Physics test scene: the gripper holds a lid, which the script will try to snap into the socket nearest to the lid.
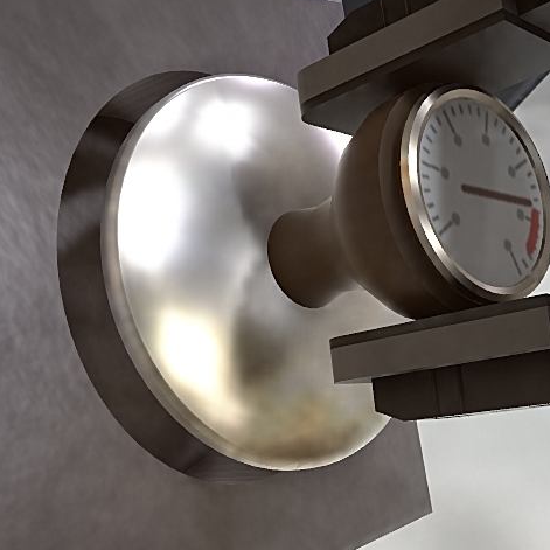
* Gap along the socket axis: 8.0 mm
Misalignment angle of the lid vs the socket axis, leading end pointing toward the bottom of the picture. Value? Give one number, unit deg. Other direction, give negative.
5
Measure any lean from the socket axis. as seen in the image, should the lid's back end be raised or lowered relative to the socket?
it should be lowered.
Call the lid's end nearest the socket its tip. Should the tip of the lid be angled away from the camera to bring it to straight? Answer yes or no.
no
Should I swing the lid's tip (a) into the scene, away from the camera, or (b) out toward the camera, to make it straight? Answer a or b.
b
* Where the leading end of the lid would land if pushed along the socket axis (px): (243, 278)
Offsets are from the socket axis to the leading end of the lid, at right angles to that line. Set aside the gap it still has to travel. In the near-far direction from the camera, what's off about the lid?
It's too far from the camera.
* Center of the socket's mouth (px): (228, 276)
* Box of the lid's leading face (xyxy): [100, 78, 412, 470]
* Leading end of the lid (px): (275, 270)
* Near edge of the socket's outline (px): (65, 313)
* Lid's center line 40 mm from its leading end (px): (444, 207)
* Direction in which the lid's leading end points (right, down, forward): [-0.61, 0.16, 0.78]
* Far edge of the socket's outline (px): (350, 248)
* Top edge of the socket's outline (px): (181, 70)
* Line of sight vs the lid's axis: 43 degrees
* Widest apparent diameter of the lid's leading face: 402 px
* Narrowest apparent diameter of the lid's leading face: 296 px
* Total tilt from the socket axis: 8 degrees
